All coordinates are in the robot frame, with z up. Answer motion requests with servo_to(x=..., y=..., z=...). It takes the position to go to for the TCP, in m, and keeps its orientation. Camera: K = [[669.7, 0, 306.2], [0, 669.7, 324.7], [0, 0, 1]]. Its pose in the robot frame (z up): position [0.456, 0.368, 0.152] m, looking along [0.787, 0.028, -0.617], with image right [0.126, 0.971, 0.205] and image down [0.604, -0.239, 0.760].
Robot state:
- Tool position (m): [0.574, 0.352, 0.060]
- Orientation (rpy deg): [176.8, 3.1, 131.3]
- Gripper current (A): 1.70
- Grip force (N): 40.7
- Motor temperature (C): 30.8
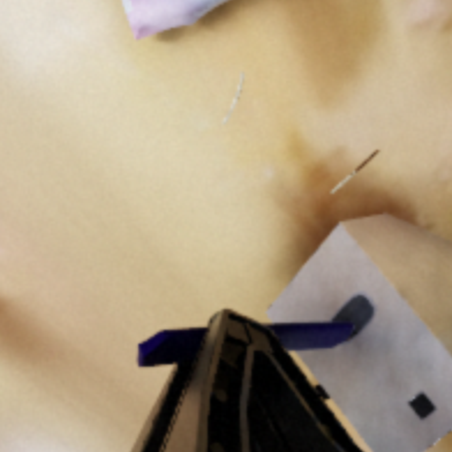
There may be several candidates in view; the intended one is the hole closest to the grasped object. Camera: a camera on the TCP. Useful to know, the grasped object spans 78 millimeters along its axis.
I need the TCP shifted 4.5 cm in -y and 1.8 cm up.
servo_to(x=0.574, y=0.307, z=0.078)

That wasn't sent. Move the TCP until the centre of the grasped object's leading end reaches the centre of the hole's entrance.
servo_to(x=0.570, y=0.354, z=0.058)
